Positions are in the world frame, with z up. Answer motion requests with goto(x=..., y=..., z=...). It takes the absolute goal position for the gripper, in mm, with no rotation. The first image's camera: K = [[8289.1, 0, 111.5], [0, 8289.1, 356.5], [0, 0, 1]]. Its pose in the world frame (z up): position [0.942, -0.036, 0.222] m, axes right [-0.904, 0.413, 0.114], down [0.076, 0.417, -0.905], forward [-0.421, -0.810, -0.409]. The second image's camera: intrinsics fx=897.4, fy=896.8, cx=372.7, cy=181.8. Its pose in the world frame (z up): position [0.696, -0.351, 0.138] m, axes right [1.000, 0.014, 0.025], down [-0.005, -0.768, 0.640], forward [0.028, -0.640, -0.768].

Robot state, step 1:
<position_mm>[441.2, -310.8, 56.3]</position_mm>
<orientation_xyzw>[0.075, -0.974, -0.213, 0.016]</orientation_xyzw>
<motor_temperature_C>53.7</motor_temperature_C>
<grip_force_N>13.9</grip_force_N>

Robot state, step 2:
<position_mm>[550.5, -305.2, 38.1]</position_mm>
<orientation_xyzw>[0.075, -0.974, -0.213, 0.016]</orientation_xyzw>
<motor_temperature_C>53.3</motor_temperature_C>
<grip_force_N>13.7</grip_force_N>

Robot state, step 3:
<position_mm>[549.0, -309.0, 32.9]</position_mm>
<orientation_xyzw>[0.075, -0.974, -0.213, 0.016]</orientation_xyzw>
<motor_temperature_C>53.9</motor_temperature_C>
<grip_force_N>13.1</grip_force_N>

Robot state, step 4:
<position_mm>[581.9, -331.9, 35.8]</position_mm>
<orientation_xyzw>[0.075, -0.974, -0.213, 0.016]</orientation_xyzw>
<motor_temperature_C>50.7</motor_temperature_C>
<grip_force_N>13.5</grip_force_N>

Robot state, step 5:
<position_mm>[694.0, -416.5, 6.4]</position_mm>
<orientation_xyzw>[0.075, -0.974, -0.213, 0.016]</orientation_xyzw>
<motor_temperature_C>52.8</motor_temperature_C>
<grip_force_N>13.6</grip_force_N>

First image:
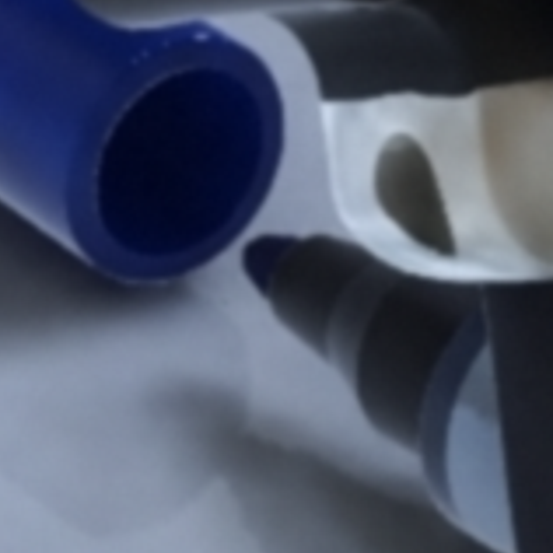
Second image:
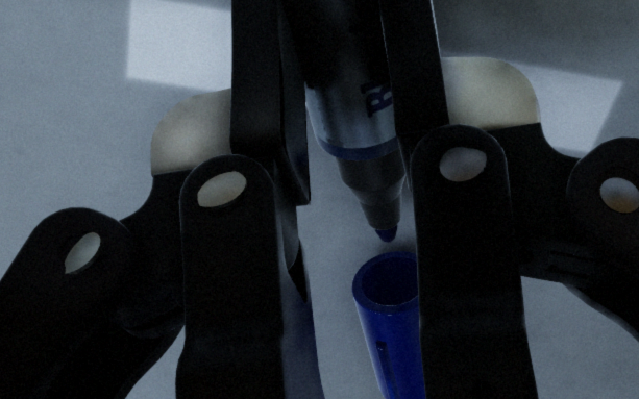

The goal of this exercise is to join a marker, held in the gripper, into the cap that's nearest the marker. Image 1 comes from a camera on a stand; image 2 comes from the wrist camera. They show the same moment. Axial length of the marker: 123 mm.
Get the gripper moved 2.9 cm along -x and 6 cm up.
goto(x=665.0, y=-416.5, z=66.4)
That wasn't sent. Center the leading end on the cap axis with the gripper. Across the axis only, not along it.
goto(x=693.5, y=-416.6, z=8.8)
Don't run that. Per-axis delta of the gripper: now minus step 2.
[143.5, -111.3, -31.7]
